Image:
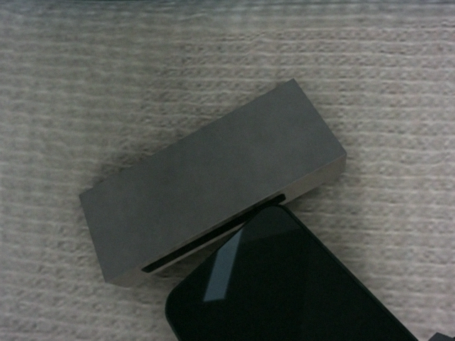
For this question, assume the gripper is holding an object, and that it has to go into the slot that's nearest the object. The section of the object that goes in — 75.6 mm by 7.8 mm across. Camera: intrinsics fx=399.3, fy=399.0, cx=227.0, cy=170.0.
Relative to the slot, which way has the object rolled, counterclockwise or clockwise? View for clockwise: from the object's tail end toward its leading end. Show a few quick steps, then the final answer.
Across its leading end, its midline runs from [167, 296] to [268, 204]
Matched to the slot, that would run from [164, 295] to [270, 206]
So it's rolled about 6° counterclockwise
So: Counterclockwise

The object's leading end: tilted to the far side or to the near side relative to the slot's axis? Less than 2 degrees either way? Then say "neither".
Far side

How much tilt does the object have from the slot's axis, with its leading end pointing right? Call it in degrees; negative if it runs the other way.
-11

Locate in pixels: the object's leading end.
[218, 250]

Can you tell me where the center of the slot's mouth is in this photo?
[214, 234]

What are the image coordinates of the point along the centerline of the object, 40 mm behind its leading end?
[270, 318]

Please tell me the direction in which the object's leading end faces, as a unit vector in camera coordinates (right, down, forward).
[-0.56, -0.60, 0.57]

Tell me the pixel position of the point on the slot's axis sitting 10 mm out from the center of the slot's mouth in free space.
[222, 252]

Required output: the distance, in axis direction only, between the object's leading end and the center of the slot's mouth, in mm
8.8 mm

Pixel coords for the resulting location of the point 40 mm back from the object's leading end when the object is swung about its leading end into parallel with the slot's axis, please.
[255, 332]

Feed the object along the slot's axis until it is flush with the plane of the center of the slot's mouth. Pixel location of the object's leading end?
[210, 234]

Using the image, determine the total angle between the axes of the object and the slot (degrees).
16 degrees
